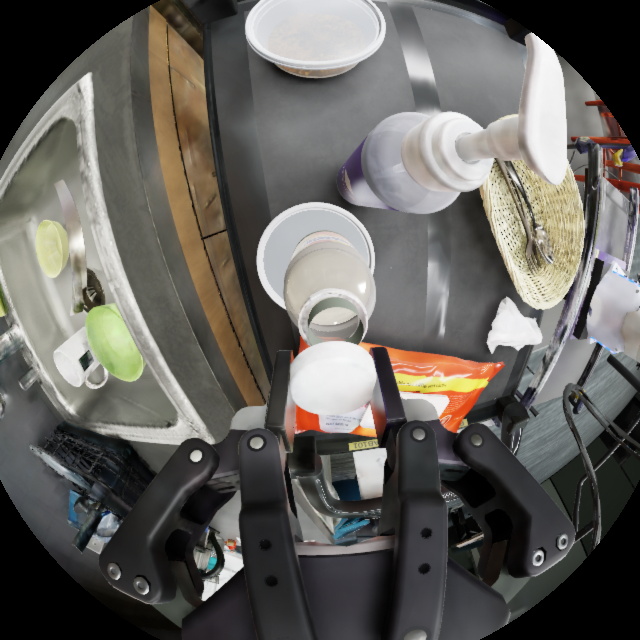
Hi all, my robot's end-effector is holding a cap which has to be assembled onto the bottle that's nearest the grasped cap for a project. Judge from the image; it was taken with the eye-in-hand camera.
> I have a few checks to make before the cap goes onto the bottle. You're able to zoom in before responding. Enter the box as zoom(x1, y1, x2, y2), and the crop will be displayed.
zoom(200, 210, 400, 410)
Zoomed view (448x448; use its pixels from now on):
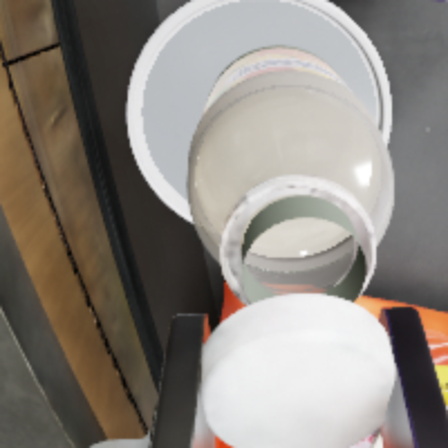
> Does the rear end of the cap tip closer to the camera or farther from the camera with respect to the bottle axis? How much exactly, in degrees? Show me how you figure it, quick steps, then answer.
If it were straight, the cap would be seen about 40° from end-on
It's seen about 49° from end-on
Its rear end leans 49 - 40 = 9° farther from the camera, so its leading end points closer to the camera
Final answer: Farther, 9°
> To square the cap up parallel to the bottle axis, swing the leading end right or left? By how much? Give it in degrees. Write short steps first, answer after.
Leading end at [297, 367]
10 mm back along its center line: [303, 410]
If it were straight, that would be at [301, 405]
The difference has a component of 1.4 px right
At about 6.01 px/mm, that's 1.4 / 6.01 = 0.2 mm
Its rear end leans asin(0.2 / 10) = 1° that way, so its leading end points left
Final answer: Right, 1°
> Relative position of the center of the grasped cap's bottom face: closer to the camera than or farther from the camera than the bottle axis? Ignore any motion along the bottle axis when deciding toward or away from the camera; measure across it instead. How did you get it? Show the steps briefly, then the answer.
Leading end at [297, 367], bottle at [298, 258]
Gap along the axis ≈ 28.8 mm
Pushed straight on, it lands at [288, 284]
Its miss has a component of 24.0 px farther from the camera
Scale that way ≈ 3.91 px/mm
Offset = 24.0 / 3.91 = 6.1 mm
Final answer: Farther
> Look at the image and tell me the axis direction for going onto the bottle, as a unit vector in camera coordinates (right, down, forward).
[-0.02, -0.46, 0.89]
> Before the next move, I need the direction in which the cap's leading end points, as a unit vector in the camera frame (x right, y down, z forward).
[-0.06, -0.58, 0.81]
